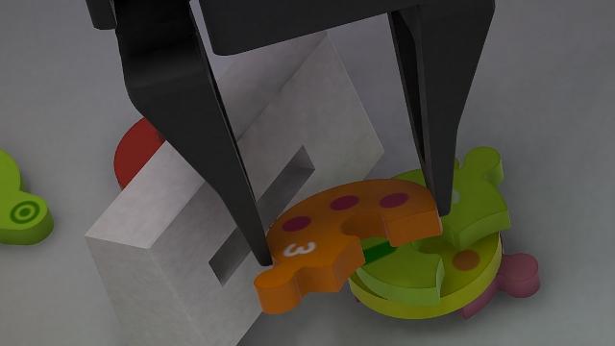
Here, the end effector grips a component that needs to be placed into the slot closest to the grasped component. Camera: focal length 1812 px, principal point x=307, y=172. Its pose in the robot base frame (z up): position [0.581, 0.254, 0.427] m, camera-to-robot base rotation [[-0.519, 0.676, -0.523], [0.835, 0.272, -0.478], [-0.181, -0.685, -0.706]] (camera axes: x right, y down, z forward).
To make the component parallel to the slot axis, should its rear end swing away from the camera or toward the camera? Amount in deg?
away, 6 deg

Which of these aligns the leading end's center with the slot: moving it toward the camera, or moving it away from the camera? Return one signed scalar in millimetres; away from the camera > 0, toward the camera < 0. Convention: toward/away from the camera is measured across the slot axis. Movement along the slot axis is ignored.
0

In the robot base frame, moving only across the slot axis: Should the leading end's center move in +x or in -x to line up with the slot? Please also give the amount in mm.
0 mm

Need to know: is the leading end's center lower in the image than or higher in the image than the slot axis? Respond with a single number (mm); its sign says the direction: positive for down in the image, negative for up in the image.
0

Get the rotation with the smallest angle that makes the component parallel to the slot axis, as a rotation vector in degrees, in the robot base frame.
[-3, -1, 6]

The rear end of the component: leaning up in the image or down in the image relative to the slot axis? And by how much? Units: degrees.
down, 3 deg

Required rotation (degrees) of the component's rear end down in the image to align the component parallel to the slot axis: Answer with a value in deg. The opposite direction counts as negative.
-3

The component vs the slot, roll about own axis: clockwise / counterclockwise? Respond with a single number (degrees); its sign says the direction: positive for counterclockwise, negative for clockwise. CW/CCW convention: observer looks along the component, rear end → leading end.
-14

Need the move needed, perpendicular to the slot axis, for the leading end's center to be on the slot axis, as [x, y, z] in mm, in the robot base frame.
[0.5, 0.0, -0.1]

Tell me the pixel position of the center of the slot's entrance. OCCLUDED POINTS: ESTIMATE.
x=263, y=214

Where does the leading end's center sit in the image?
x=295, y=218

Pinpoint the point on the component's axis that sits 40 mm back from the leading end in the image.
x=392, y=243

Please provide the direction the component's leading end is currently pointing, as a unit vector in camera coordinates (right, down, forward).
[-0.67, -0.15, 0.72]

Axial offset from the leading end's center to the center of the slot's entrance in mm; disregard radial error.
12 mm

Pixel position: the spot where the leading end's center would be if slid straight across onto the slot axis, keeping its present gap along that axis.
x=294, y=220

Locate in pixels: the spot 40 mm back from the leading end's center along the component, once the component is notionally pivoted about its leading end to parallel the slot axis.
x=404, y=238

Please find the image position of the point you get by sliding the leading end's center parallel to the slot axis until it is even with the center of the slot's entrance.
x=264, y=213
